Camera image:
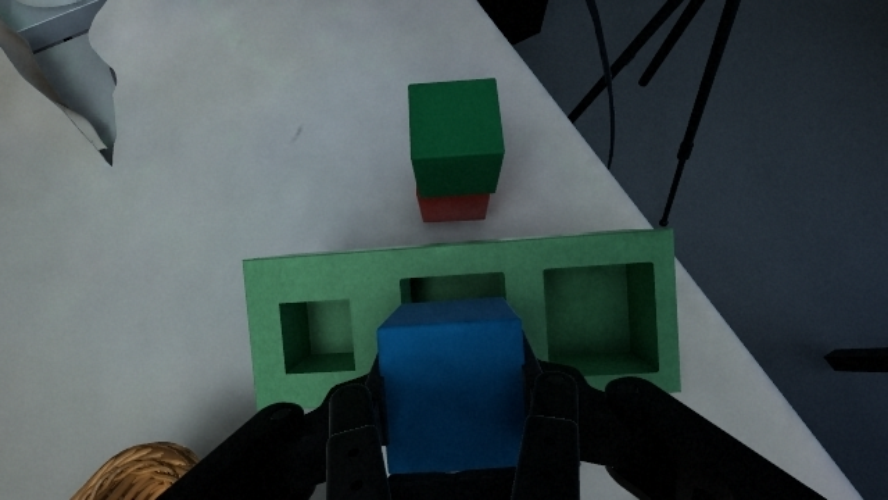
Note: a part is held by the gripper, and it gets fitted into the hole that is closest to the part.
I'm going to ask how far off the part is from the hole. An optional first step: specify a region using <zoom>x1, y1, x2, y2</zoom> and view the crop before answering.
<zoom>320, 230, 570, 480</zoom>
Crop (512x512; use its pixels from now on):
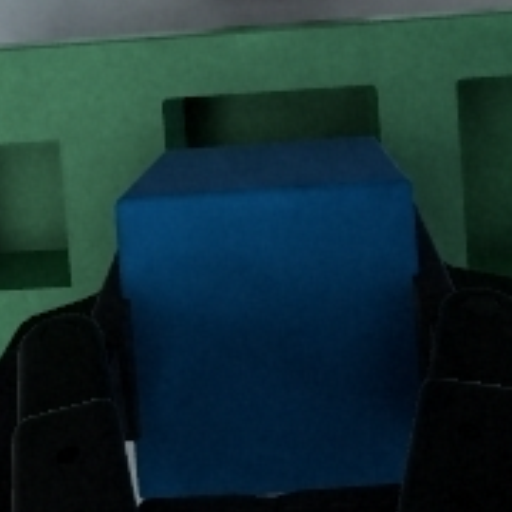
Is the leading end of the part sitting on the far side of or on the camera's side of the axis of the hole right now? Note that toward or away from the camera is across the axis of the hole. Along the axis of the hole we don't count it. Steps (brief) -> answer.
Leading end at (276, 251), hole at (276, 201)
Gap along the axis ≈ 2.9 mm
Pushed straight in, it lands at (277, 247)
Its miss has a component of 45.6 px away from the camera
Scale that way ≈ 4.27 px/mm
Offset = 45.6 / 4.27 = 10.7 mm
Answer: Far side
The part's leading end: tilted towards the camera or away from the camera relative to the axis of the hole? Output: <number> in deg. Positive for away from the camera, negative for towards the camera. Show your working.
If it were straight, the part would be seen about 19° from end-on
It's seen about 17° from end-on
Its back end leans 19 - 17 = 2° towards the camera, so its leading end points away from the camera
Answer: +2
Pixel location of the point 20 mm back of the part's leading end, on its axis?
(275, 281)
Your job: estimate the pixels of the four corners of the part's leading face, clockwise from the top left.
(161, 149), (375, 134), (392, 354), (179, 367)
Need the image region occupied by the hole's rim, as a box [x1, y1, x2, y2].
[161, 84, 392, 315]
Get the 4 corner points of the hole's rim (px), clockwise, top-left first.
(161, 98), (377, 84), (392, 305), (178, 315)
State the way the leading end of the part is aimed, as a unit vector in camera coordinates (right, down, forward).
[0.04, -0.02, 1.00]
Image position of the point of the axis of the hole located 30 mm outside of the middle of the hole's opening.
(271, 243)
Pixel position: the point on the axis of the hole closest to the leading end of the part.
(276, 205)
